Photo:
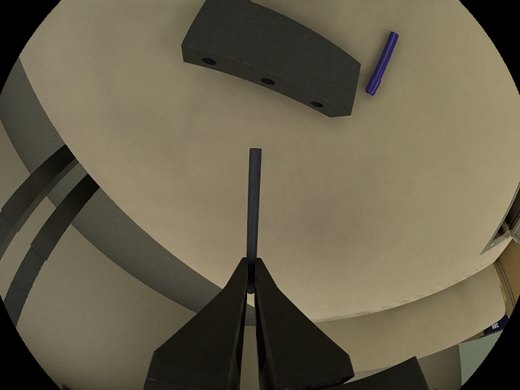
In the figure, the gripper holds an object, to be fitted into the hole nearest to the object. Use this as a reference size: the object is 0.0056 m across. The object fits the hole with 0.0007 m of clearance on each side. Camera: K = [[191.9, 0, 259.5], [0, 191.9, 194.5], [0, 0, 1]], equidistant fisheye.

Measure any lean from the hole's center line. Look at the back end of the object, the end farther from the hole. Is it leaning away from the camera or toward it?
Away
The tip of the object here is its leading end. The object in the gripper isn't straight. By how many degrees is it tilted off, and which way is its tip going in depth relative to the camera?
4°, tip toward the camera
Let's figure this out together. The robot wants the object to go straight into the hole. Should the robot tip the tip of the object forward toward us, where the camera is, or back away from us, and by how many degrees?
Back away from us, 4 degrees.
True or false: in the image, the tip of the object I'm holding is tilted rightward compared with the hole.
False
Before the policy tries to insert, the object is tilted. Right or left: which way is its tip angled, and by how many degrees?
Left, 14 degrees
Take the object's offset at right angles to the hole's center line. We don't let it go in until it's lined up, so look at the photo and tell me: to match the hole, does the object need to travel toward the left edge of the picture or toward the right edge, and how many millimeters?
Toward the left edge, 3.9 mm
